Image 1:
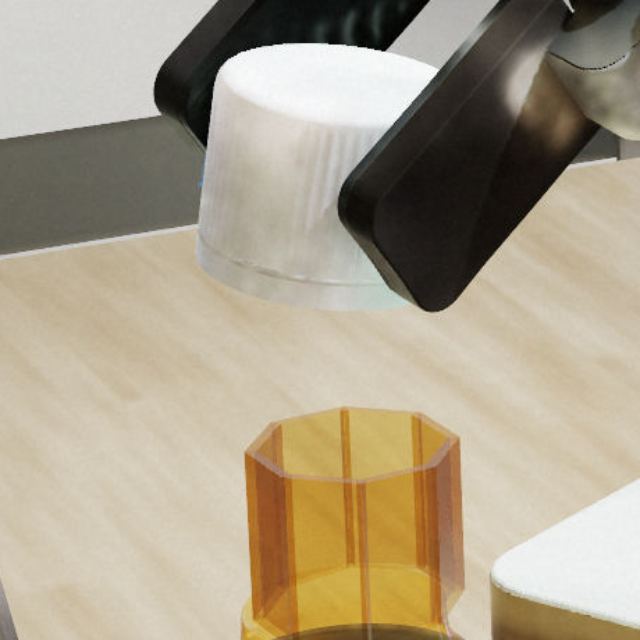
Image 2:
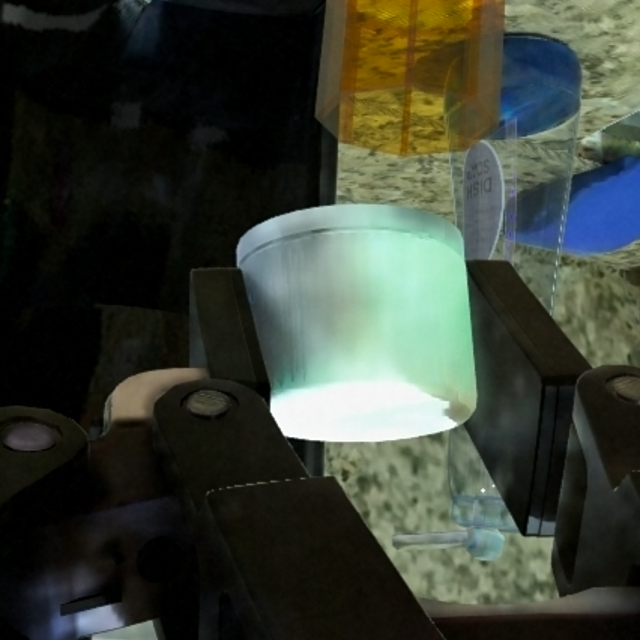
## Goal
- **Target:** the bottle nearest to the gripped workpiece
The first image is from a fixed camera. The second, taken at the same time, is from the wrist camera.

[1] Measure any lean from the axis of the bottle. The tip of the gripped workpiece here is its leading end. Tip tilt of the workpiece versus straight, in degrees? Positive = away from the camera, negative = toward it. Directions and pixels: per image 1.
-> +1.8°
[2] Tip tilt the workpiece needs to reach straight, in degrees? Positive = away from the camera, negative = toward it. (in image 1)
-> -1.8°
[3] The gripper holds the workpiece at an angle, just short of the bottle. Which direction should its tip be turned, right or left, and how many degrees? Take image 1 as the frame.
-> Right, 7.7 degrees
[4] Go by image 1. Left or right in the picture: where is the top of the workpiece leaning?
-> Right
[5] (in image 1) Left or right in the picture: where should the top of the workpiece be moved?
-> Left
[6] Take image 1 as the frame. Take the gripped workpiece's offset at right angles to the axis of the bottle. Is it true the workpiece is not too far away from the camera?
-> No
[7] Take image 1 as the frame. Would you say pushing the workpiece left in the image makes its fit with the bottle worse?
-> Yes
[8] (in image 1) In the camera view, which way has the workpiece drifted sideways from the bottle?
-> To the left
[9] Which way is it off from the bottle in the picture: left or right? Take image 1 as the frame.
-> Left
